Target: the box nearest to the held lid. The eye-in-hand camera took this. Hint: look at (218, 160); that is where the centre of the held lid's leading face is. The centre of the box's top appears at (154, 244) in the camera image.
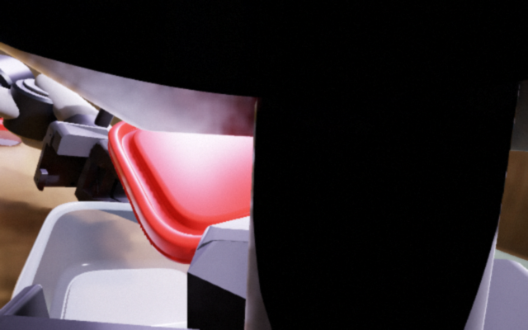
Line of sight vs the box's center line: 65 degrees
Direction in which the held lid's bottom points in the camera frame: [-0.06, 0.85, 0.52]
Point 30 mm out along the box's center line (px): (163, 196)
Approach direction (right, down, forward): [-0.22, 0.97, 0.13]
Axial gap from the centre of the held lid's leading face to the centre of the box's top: 53 mm
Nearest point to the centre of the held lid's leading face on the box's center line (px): (170, 157)
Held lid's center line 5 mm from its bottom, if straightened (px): (219, 153)
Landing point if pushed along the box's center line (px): (202, 235)

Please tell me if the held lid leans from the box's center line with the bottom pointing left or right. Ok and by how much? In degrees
12 degrees right

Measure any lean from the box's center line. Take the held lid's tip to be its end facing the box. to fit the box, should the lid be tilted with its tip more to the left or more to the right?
left

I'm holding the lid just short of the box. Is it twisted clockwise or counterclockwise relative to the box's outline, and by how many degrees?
Counterclockwise, 9 degrees.

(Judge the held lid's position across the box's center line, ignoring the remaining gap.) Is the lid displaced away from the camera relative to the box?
Yes

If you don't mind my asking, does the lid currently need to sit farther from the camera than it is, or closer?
closer

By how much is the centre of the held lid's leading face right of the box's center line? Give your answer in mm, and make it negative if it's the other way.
29

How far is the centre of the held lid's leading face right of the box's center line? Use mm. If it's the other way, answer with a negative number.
29

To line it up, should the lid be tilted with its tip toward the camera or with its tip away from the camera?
Tilt it 22° with its tip toward the camera.
